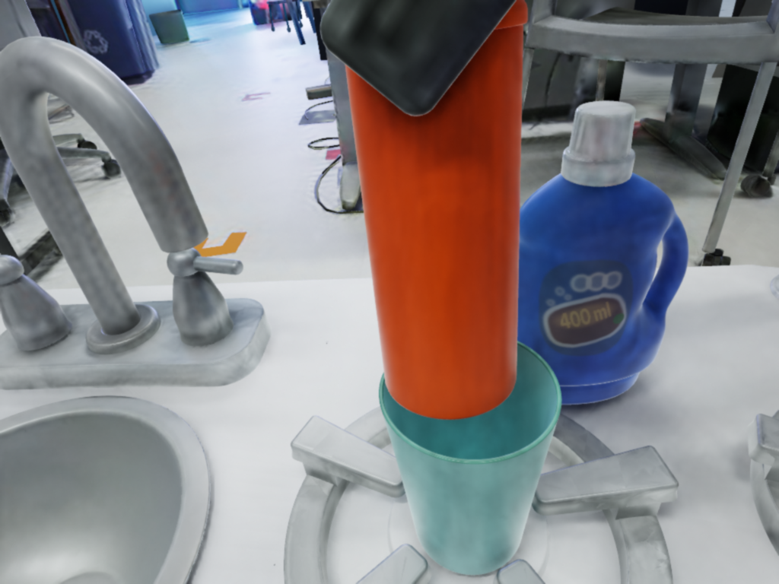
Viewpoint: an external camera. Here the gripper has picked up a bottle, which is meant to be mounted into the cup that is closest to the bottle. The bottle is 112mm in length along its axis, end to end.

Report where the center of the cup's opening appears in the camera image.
x=467, y=386
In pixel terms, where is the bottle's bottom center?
x=449, y=375
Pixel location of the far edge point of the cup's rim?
x=465, y=331
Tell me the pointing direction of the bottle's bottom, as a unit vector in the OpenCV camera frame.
[0.10, 0.87, 0.49]
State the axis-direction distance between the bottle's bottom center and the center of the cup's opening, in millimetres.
3 mm
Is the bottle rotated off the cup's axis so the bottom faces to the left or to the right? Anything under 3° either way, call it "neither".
neither
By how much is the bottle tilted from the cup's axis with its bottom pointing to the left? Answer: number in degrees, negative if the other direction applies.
-1.2
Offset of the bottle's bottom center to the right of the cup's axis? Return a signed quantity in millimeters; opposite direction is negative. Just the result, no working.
-5
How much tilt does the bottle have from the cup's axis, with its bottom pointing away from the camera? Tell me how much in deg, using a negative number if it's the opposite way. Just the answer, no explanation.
-5.7
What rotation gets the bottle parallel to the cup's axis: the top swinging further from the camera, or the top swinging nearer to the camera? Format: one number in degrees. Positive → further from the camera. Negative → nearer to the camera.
-5.7
